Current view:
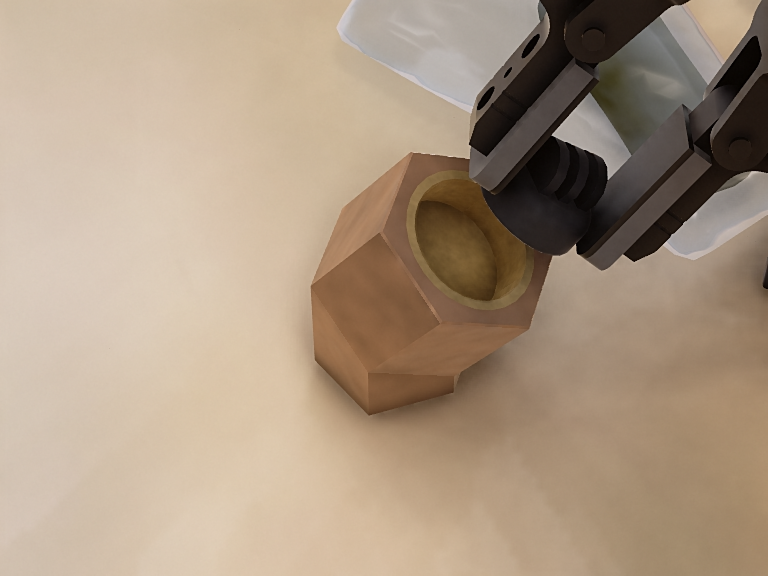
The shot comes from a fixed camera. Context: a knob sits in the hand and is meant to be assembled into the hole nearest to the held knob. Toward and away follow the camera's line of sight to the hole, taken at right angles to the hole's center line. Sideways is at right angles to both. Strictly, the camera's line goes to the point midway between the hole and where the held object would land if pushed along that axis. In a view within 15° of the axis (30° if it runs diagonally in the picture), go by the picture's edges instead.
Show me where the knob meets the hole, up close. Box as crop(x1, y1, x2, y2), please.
crop(350, 80, 660, 390)
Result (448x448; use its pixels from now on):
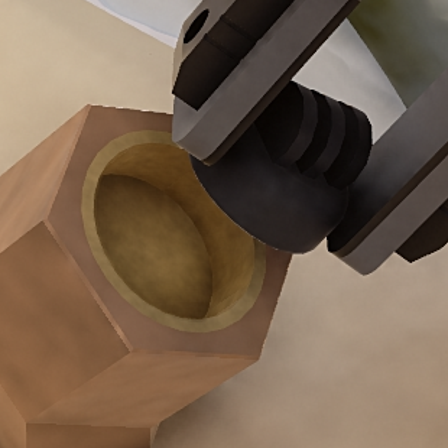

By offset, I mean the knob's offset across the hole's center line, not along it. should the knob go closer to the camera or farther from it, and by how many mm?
closer to the camera, 9.9 mm

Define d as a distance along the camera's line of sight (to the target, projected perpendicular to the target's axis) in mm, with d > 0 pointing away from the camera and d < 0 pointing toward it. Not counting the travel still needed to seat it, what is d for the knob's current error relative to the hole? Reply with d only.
9.9

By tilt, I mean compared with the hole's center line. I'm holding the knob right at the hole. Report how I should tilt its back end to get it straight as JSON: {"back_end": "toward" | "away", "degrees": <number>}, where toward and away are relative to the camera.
{"back_end": "toward", "degrees": 22}

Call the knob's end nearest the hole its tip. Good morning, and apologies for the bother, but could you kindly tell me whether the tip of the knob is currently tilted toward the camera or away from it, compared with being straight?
Toward

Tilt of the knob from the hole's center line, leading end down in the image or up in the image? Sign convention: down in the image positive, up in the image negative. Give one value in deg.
10
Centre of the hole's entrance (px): [175, 230]
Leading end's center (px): [251, 193]
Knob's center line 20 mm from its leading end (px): [331, 108]
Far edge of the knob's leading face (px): [283, 177]
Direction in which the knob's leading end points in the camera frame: [-0.59, 0.65, 0.48]
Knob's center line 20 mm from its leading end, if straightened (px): [324, 141]
